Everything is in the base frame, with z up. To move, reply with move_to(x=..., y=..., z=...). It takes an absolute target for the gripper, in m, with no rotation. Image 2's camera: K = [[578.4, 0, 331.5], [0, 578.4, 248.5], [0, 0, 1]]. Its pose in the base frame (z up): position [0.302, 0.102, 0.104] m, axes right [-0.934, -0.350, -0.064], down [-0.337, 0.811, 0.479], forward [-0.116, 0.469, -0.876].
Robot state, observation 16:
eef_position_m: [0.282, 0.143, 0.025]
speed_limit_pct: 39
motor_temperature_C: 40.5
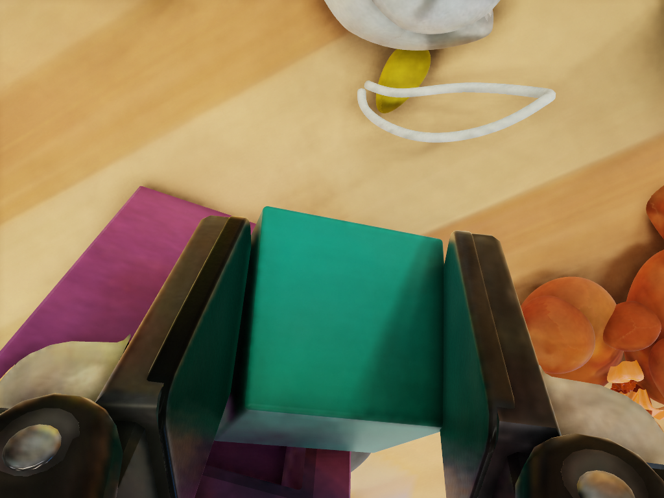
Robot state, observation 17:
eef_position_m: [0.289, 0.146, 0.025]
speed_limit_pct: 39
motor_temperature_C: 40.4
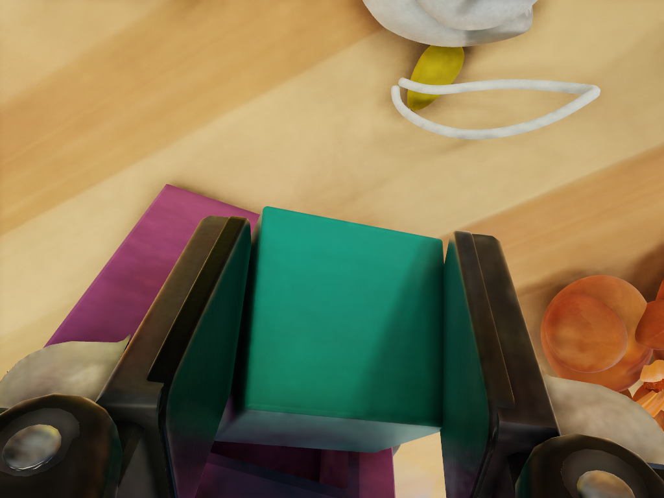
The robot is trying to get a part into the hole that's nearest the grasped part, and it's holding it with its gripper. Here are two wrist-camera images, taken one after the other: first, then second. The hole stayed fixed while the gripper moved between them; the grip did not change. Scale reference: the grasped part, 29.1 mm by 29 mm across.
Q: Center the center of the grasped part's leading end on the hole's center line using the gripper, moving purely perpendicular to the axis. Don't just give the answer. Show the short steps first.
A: Now at [0.289, 0.146, 0.025]
Move by [0.002, 0.000, 0.002]
x: 0.289 + 0.002 = 0.291
y: 0.146 + 0.000 = 0.146
z: 0.025 + 0.002 = 0.027
Answer: move_to(x=0.291, y=0.146, z=0.027)
